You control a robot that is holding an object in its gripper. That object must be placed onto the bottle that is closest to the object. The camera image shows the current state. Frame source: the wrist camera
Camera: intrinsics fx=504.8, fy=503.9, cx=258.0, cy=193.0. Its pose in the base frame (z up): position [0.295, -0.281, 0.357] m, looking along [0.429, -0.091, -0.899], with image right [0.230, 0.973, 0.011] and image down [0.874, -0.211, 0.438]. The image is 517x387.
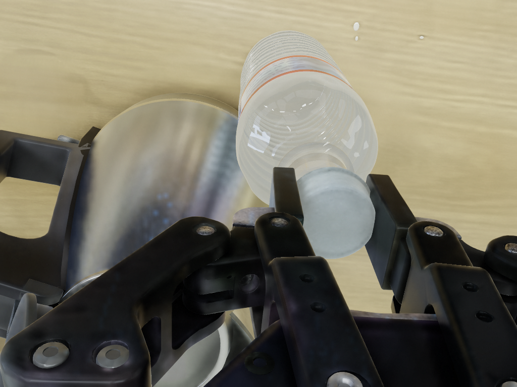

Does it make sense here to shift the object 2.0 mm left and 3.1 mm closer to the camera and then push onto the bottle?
No. That move goes the wrong way. Move the object 2.0 mm left and 3.1 mm farther from the camera. Then guide it straight on.

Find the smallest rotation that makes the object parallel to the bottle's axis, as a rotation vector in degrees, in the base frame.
[0, 0, 0]

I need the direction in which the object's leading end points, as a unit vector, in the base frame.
[-0.01, -0.01, -1.00]

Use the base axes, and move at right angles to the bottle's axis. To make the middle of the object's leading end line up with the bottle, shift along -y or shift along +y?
-y

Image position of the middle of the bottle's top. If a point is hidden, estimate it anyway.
(318,192)

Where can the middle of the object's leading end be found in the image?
(328,206)

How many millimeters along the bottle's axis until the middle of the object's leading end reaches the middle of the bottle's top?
18.2 mm

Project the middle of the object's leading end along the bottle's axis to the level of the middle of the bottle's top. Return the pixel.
(321,183)
